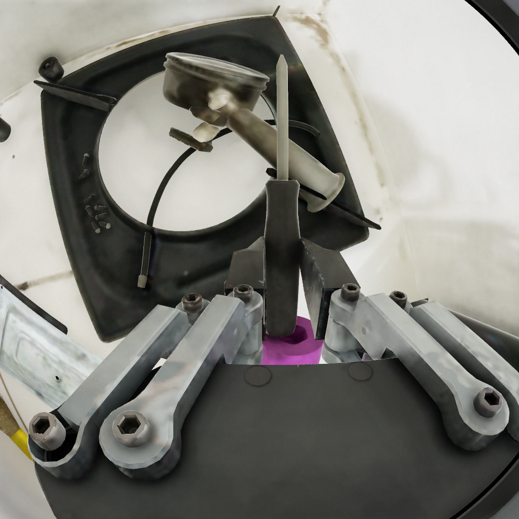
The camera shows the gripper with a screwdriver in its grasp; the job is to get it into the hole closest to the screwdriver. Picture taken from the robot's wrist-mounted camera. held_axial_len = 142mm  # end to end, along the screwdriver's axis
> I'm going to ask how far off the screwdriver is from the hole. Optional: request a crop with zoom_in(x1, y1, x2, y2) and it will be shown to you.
zoom_in(210, 220, 380, 390)
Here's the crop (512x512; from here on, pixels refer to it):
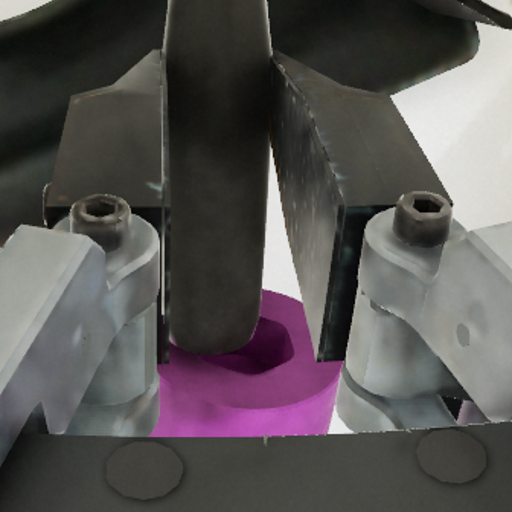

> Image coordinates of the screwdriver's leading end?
[208, 335]

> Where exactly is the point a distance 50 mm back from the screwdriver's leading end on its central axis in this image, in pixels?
[216, 69]

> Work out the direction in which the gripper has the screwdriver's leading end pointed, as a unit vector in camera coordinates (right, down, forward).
[0.00, 0.95, 0.31]

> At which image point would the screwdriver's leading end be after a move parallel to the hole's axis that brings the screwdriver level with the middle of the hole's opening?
[208, 340]

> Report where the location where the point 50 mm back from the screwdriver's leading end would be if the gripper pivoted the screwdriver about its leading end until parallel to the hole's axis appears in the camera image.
[233, 76]

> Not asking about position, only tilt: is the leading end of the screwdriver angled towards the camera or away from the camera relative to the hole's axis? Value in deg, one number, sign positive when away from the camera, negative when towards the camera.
-3

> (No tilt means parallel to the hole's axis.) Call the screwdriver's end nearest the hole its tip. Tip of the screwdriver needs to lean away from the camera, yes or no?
Yes

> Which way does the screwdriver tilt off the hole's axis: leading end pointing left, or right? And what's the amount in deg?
Right, 3°
